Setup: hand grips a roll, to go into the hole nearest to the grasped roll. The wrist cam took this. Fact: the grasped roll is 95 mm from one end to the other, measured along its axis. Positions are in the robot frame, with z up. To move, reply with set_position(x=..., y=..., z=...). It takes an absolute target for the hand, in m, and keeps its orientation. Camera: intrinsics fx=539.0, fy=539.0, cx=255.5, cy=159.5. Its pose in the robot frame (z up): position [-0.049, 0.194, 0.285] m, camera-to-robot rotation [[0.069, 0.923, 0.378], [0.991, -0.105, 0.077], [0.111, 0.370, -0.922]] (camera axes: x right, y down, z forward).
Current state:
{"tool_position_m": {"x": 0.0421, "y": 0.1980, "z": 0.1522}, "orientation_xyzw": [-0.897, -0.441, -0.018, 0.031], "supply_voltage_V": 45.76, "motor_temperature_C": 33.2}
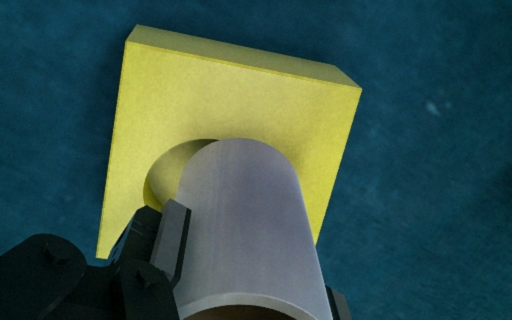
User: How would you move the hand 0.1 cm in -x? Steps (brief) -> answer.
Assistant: Now at {"x": 0.0421, "y": 0.1980, "z": 0.1522}
Move by {"x": -0.0010, "y": 0.0000, "z": 0.0000}
x: 0.0421 - 0.0010 = 0.0411
y: 0.1980 + 0.0000 = 0.1980
z: 0.1522 + 0.0000 = 0.1522
Final answer: set_position(x=0.0411, y=0.1980, z=0.1522)
